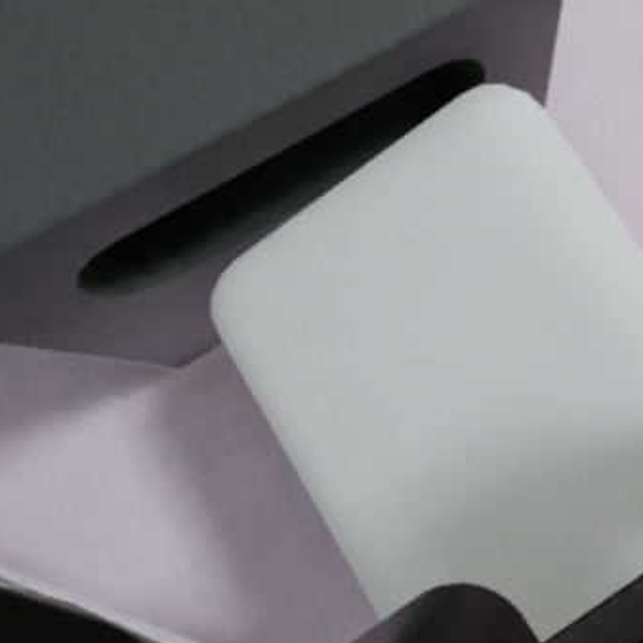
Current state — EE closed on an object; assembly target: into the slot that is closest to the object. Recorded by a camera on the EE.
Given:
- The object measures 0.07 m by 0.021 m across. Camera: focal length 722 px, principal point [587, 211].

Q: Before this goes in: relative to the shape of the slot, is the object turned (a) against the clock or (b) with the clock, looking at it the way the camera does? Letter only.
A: a

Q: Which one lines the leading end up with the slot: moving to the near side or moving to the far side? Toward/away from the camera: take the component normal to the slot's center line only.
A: near side

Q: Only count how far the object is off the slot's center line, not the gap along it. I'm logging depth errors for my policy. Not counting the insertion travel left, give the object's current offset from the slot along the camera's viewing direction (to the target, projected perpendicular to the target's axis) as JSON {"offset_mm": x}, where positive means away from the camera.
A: {"offset_mm": 6}

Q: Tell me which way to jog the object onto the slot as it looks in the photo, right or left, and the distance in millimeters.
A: Left, 7 millimeters

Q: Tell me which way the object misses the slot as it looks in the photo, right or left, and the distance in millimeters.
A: Right, 7 millimeters

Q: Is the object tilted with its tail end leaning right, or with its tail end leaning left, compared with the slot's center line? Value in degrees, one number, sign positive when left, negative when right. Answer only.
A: 1

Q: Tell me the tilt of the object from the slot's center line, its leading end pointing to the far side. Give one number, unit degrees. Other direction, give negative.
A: 1

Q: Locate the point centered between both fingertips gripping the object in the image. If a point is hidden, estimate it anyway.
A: [632, 592]

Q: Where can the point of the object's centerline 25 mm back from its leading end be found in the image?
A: [428, 293]

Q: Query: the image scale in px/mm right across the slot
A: 6.1

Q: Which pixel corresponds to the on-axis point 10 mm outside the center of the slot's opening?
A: [332, 223]

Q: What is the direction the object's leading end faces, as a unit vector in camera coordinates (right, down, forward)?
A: [-0.56, -0.81, 0.17]

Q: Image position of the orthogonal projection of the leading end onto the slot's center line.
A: [311, 189]

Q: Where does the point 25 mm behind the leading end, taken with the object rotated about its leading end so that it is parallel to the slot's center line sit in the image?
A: [429, 292]

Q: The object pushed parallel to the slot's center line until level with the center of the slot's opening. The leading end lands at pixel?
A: [347, 165]
